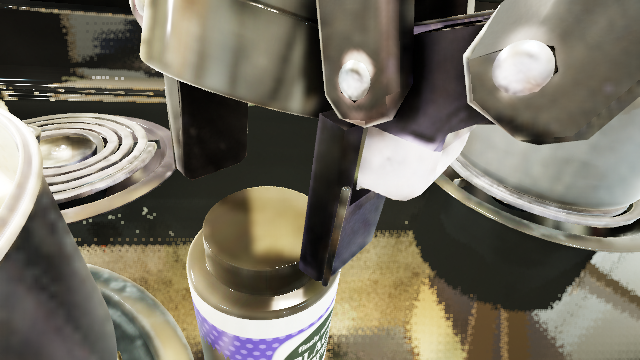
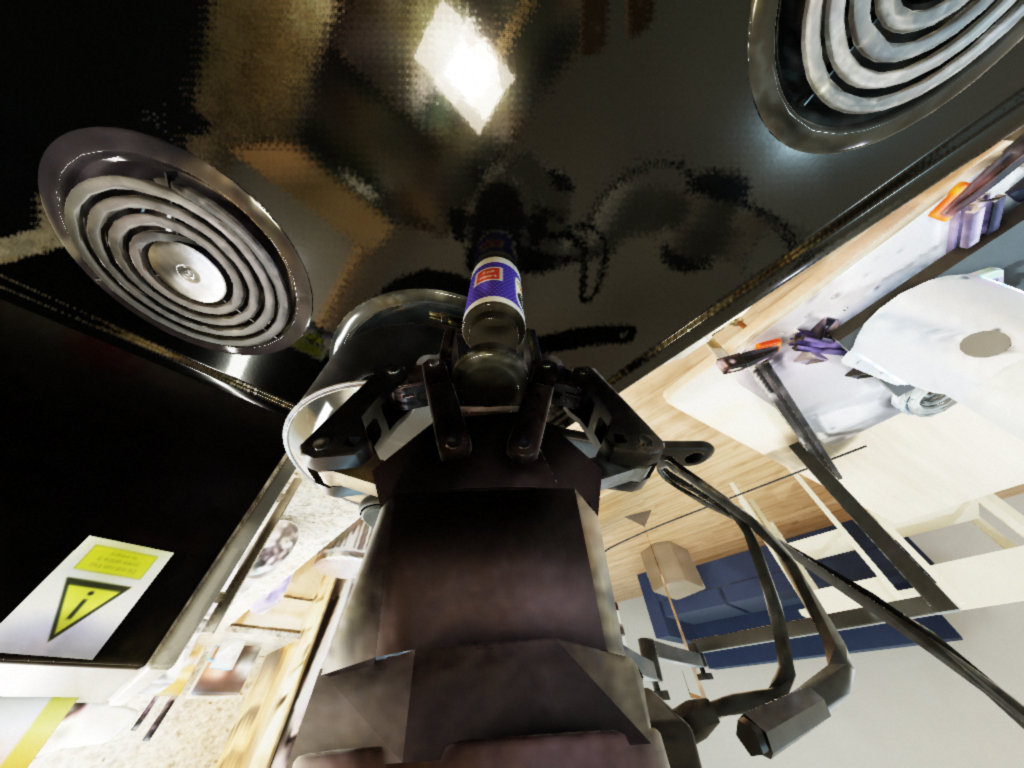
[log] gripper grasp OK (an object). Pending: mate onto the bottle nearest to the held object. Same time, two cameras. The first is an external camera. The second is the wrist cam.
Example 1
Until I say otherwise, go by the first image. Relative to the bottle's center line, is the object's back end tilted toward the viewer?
No
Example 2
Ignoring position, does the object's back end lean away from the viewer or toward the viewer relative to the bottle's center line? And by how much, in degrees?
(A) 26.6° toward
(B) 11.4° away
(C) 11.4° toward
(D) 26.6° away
B
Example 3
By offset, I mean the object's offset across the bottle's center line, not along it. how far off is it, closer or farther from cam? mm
closer, 0.8 mm
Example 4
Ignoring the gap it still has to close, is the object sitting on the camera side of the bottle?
Yes
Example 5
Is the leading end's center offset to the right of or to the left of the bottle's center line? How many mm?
Left, 2.0 mm
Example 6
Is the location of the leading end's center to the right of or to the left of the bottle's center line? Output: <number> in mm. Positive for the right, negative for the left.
-2.0
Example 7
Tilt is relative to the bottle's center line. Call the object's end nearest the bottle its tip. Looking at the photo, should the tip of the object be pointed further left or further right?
It should be pointed further right.
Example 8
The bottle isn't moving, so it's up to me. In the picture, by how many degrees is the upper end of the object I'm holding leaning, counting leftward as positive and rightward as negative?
-13.0°
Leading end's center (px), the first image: [258, 87]
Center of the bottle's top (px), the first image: [267, 220]
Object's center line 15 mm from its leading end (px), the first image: [275, 10]
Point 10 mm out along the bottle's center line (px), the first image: [267, 191]
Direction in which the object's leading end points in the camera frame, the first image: [-0.29, 0.90, 0.33]
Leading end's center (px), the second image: [491, 378]
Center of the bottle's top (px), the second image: [493, 340]
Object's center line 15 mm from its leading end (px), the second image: [490, 389]
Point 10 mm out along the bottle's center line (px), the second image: [493, 348]
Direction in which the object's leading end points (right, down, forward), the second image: [-0.04, -0.40, 0.92]
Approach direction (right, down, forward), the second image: [-0.03, -0.65, 0.76]
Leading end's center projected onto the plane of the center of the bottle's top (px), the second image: [492, 342]
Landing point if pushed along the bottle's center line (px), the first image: [259, 222]
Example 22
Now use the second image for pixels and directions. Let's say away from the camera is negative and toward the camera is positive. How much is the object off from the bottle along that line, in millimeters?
-2.1 mm
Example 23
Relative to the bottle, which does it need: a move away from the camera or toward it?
toward
